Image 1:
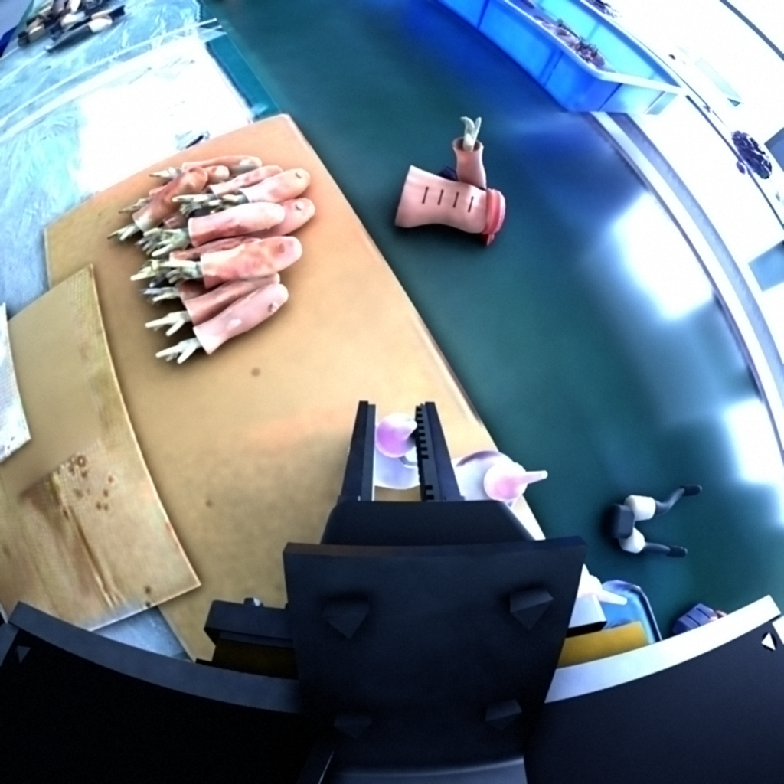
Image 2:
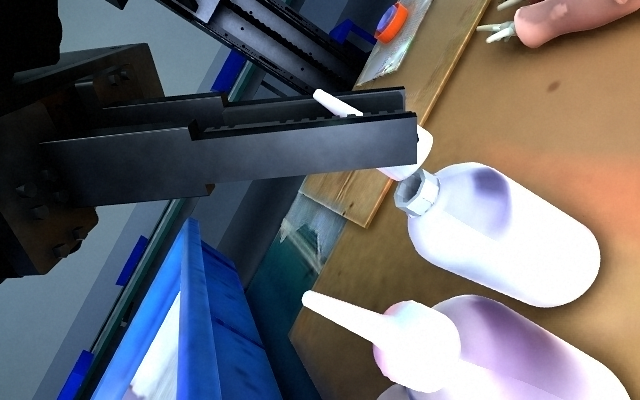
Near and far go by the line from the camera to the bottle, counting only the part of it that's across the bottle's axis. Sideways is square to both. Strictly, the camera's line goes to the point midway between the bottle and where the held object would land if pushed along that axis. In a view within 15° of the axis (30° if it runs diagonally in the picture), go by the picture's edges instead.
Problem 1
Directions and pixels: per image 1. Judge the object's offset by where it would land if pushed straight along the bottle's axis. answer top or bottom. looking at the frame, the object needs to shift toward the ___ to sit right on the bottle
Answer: bottom
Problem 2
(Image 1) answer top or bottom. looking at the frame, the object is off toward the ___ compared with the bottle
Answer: top
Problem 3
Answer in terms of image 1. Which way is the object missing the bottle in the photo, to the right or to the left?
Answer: It's missing it to the left.
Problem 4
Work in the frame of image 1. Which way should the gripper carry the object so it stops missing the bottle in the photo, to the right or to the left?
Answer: It should carry it to the right.
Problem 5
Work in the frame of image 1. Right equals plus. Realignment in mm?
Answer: 8.6 mm
